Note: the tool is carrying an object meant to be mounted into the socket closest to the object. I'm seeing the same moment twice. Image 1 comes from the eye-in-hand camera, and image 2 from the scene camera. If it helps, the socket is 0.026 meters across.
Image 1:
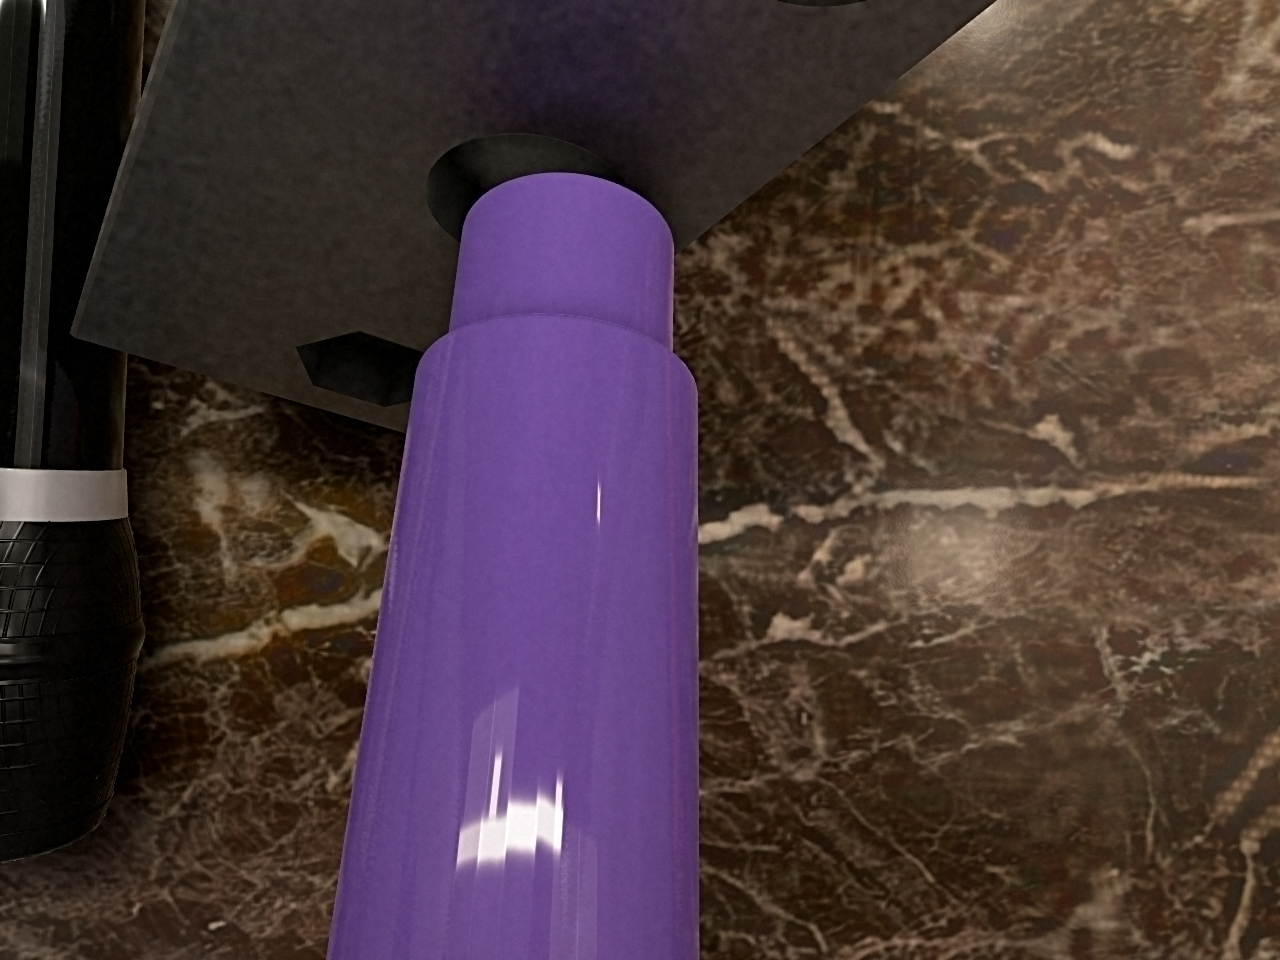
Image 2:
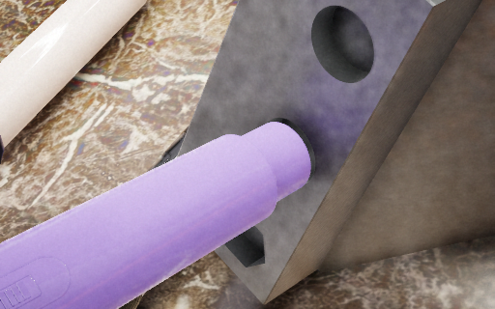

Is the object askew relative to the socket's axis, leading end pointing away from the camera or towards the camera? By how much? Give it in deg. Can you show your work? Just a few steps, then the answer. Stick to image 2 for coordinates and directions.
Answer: If it were straight, the object would be seen about 50° from end-on
It's seen about 50° from end-on
Its rear end leans 50 - 50 = 0°
Answer: 0 degrees

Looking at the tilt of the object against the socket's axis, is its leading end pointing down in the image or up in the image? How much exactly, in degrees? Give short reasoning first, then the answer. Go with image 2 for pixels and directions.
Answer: Leading end at [285, 154]
50 mm back along its center line: [179, 212]
If it were straight, that would be at [179, 213]
The difference has a component of 0.8 px up in the image
At about 3.13 px/mm, that's 0.8 / 3.13 = 0.3 mm
Its rear end leans asin(0.3 / 50) = 0° that way
Answer: 0 degrees

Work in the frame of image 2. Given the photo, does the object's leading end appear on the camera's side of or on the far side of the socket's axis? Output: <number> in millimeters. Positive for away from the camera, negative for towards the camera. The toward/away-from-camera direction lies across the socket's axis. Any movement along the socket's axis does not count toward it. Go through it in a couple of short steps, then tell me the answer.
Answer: Image 2: leading end at [285, 154], socket at [287, 151]
Image 1: leading end at [569, 238], socket at [530, 206]
Let g be the gap along the axis, d the offset away from image 2's camera, and s the offset downward in image 2
s ≈ 0.5 mm
In image 2 it looks 1.2 mm out along the axis: 0.77 g + 0.64 d = 1.2
In image 1 it looks 5.0 mm across the axis (right is positive): -0.76 d + 0.65 s = 5.0
Solving: g = 6.7 mm, d = -6.2 mm
Answer: -6.2
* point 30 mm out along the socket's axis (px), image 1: [510, 420]
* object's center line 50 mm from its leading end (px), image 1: [539, 646]
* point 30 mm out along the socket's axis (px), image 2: [228, 184]
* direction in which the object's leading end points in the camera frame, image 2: [0.69, -0.37, 0.62]
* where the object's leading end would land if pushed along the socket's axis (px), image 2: [298, 147]
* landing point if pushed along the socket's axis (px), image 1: [572, 192]

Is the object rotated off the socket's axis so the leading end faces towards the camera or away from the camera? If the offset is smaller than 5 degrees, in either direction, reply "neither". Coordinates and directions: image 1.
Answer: neither

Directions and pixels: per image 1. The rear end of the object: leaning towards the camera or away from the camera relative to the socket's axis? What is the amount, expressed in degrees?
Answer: 0 degrees
